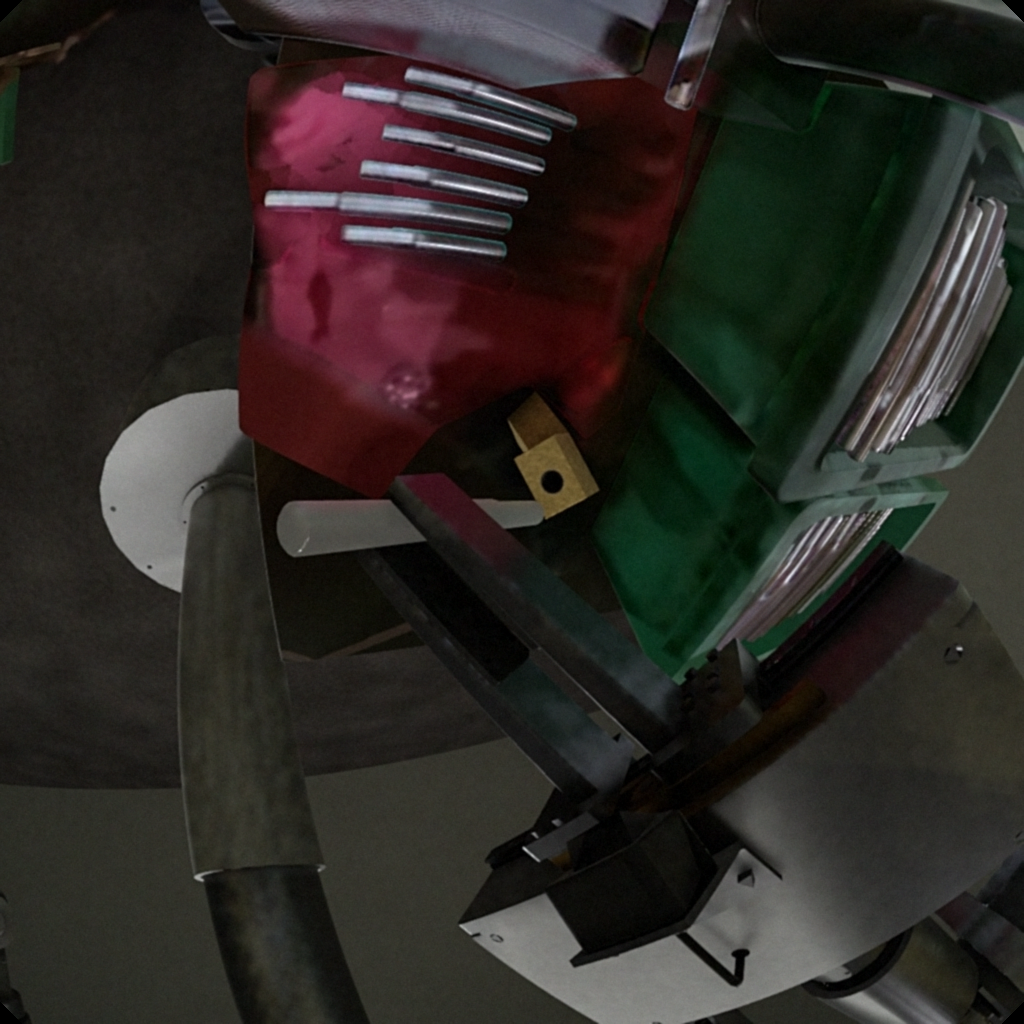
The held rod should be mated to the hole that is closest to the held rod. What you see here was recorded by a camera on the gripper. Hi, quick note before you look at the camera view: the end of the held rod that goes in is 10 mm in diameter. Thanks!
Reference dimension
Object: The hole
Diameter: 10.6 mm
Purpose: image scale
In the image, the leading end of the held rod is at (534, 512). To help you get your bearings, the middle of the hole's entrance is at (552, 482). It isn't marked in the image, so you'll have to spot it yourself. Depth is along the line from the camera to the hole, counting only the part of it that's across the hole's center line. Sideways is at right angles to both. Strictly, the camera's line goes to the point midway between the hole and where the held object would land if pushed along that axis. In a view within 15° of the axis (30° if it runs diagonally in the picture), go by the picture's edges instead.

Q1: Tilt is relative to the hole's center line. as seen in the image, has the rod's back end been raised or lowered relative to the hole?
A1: it's been raised.
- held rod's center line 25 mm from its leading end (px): (507, 514)
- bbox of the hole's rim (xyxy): [541, 470, 562, 493]
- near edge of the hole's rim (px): (561, 477)
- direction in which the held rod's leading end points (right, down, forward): [0.44, -0.03, 0.90]
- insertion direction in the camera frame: [0.42, -0.19, 0.89]
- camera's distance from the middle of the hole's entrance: 22.7 cm
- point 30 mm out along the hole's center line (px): (526, 491)
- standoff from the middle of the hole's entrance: 25.9 mm
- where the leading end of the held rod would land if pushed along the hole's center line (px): (555, 502)
